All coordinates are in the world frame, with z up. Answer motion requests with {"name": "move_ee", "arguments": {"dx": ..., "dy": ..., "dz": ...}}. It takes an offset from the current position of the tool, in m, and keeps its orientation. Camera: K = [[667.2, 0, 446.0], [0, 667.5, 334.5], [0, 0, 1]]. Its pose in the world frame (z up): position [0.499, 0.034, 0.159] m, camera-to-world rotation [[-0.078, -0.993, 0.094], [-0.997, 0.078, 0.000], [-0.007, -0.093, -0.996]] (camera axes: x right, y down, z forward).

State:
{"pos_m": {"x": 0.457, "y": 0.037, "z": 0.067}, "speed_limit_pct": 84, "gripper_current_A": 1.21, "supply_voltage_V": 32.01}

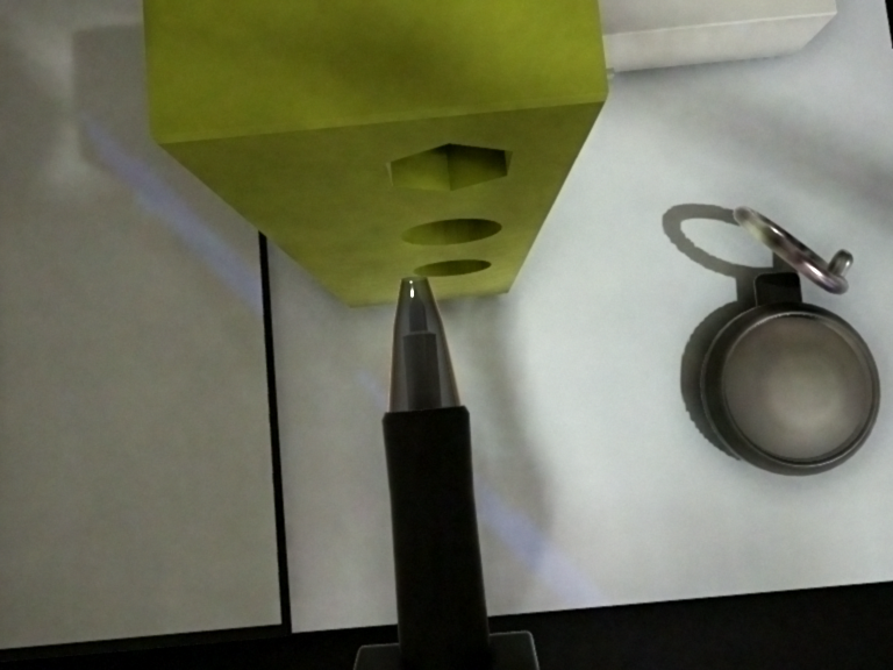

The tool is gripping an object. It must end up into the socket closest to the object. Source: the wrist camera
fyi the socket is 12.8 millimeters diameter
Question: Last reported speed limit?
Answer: 84%

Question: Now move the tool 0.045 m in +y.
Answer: {"name": "move_ee", "arguments": {"dx": 0.000, "dy": 0.045, "dz": 0.000}}

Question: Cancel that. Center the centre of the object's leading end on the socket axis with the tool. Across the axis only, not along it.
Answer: {"name": "move_ee", "arguments": {"dx": 0.000, "dy": -0.005, "dz": 0.003}}
